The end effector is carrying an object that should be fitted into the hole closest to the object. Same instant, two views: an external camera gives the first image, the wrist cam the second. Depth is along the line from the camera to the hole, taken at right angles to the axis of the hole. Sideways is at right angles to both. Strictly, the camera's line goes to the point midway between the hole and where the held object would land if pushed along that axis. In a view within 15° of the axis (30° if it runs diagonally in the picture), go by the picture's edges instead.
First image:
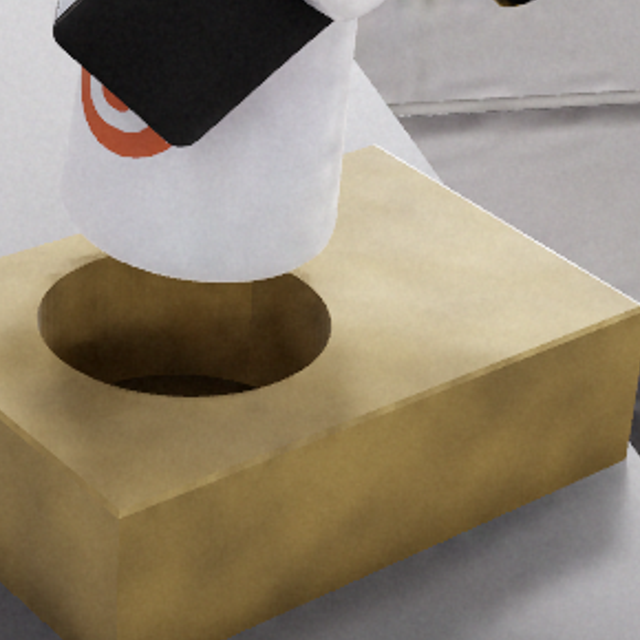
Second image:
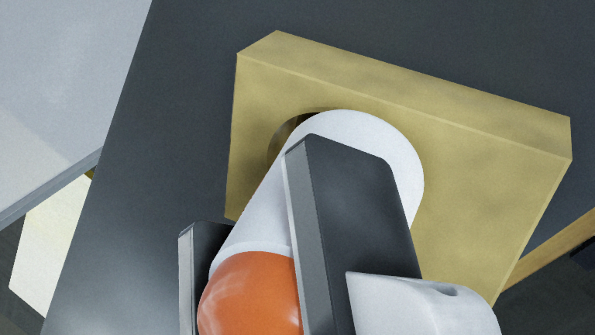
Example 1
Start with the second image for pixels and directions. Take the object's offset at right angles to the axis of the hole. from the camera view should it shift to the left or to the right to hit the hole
to the left
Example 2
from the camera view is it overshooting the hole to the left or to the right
to the right
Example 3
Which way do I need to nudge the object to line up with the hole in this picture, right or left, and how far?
Left, 5 mm
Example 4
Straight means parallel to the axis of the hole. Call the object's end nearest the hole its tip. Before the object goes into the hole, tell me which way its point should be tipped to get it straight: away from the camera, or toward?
Away
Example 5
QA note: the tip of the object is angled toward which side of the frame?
Left
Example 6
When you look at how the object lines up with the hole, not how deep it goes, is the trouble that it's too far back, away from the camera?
No
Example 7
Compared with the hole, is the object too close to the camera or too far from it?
Too close
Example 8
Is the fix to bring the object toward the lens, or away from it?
Away from the lens, 11 mm.
